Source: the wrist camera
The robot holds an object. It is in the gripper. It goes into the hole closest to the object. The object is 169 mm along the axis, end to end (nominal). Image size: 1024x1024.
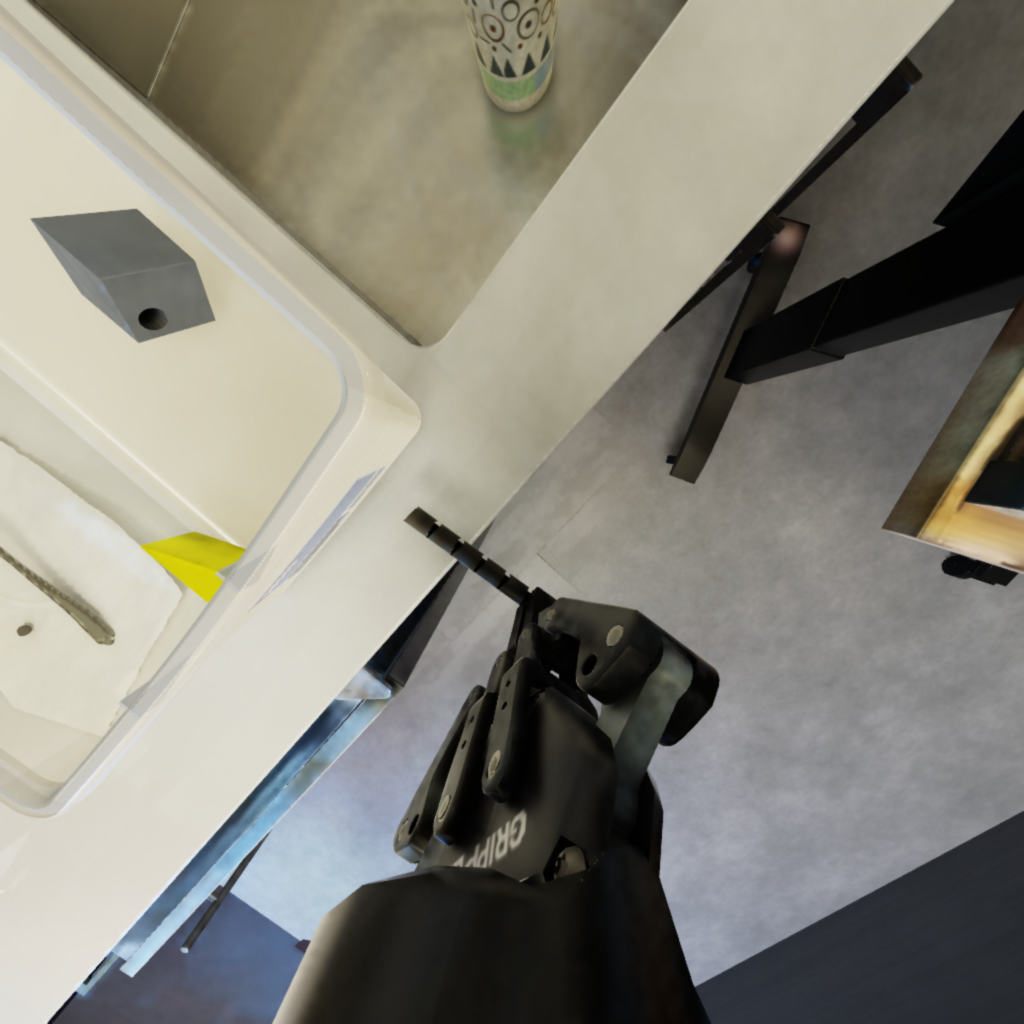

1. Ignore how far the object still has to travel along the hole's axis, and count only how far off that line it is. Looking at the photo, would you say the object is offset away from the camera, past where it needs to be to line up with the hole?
Yes
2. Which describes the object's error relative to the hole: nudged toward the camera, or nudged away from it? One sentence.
It's nudged away from the camera.
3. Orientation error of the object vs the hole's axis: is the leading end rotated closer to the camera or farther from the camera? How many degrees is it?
1° farther
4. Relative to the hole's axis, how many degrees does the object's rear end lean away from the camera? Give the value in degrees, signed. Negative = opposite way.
-1
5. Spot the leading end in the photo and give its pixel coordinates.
[409, 512]
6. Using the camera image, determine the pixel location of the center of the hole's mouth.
[153, 319]
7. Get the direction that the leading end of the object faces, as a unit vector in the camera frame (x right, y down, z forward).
[-0.80, -0.60, -0.07]
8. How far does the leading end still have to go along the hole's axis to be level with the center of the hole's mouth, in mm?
148.0 mm
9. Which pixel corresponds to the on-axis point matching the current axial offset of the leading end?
[393, 527]
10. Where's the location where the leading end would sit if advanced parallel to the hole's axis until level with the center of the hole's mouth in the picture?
[180, 312]
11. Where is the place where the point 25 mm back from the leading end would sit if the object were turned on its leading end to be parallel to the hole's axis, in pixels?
[445, 543]
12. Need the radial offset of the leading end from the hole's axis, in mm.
11.8
